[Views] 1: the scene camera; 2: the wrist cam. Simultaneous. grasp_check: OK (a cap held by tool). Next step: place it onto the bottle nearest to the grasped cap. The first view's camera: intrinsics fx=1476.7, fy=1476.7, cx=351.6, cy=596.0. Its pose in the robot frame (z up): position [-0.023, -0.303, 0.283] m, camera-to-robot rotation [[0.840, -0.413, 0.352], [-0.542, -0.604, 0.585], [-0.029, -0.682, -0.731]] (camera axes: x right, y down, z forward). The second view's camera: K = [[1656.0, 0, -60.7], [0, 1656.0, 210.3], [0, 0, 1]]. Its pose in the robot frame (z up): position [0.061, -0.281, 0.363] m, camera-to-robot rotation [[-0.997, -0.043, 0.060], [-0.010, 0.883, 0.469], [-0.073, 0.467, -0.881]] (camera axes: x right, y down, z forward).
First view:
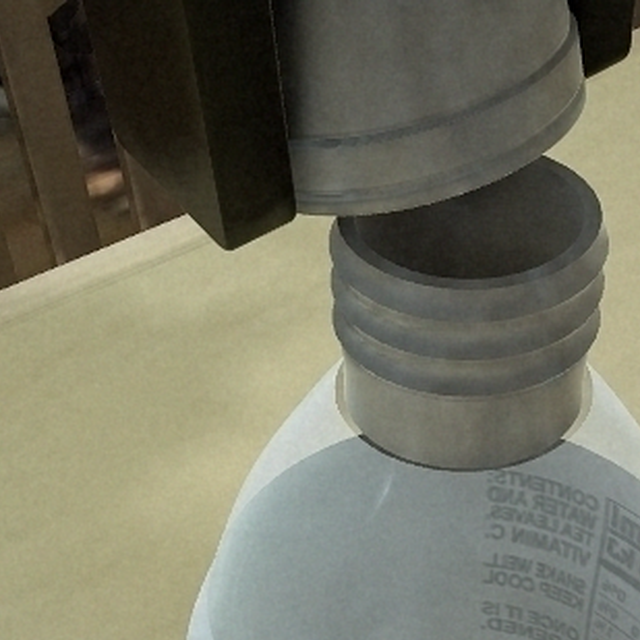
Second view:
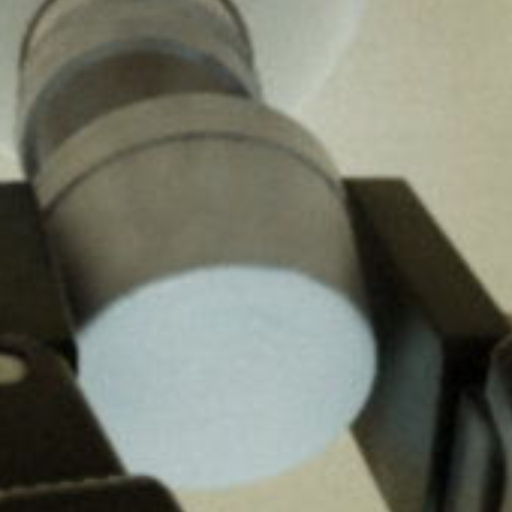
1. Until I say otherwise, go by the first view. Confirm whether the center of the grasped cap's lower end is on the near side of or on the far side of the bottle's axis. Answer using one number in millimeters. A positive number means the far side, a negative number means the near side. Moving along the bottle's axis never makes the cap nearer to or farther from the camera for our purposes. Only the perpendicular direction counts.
1

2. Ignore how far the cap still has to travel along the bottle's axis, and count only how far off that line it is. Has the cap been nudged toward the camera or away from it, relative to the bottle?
Away from it

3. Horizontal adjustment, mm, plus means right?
6 mm

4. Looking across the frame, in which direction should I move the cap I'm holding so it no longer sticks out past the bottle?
To the right.

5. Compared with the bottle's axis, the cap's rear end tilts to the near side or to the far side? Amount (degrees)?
6 degrees to the far side

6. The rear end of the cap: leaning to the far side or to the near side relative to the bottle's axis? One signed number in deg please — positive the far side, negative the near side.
6

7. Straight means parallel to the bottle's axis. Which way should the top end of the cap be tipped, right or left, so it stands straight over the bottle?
It should be tipped right.

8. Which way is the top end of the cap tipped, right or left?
It's tipped left.
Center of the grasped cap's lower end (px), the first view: (406, 129)
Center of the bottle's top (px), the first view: (468, 211)
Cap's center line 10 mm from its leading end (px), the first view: (383, 21)
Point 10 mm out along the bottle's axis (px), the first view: (471, 113)
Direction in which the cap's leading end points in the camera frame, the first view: [0.22, 0.74, 0.63]
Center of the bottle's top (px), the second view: (141, 148)
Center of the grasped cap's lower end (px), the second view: (180, 223)
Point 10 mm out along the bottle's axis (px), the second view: (145, 192)
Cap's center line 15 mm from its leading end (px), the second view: (202, 324)
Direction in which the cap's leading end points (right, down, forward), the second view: [-0.03, -0.64, 0.77]
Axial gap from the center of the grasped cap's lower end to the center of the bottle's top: 8 mm
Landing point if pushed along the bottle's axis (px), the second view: (176, 188)
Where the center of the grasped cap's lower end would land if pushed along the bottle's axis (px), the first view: (406, 203)
